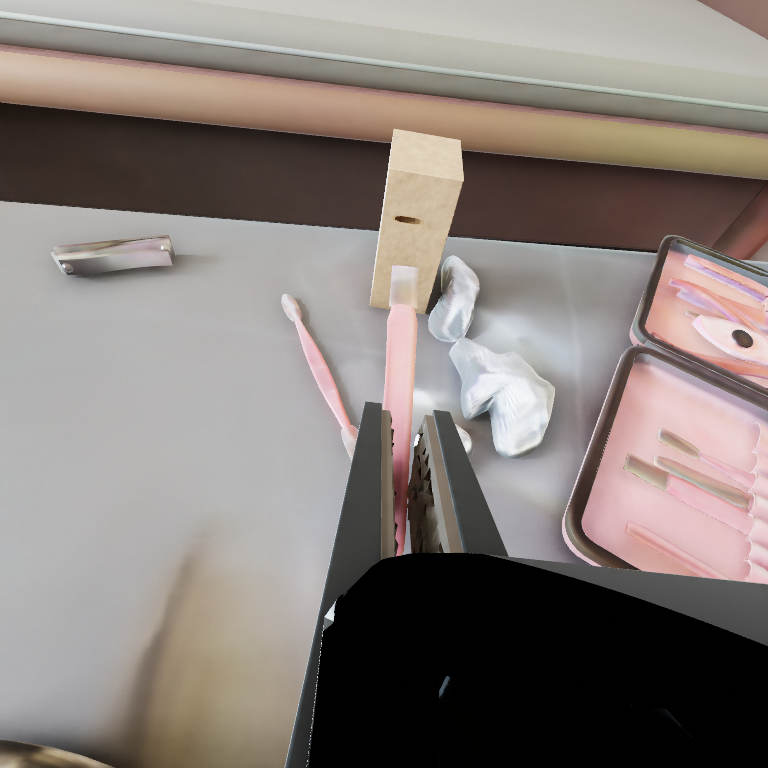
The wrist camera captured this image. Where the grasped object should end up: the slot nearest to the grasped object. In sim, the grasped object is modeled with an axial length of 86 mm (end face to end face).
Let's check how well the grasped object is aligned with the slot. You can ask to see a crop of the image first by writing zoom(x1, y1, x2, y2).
zoom(320, 170, 510, 360)
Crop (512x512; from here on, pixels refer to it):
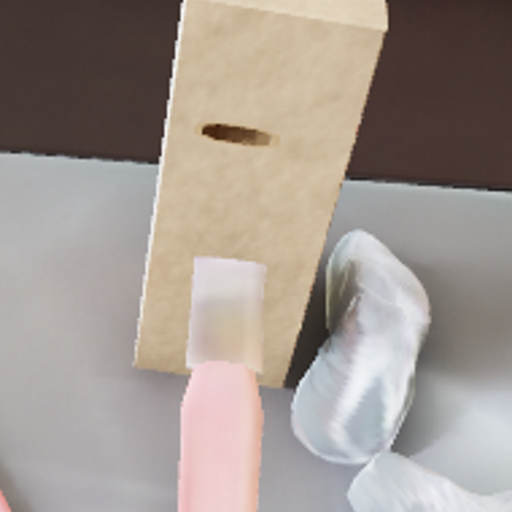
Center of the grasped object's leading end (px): [229, 262]
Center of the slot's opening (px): [237, 135]
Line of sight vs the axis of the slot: 32 deg
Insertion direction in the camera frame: [0.07, -0.80, 0.60]
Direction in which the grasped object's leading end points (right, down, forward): [0.06, -0.93, 0.37]
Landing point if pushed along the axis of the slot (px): [238, 114]
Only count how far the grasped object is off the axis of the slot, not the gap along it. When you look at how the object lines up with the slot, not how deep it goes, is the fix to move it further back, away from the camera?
Yes
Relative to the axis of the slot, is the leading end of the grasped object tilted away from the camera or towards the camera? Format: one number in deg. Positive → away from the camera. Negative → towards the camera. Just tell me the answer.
-15
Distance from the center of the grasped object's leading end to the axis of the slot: 3.1 mm
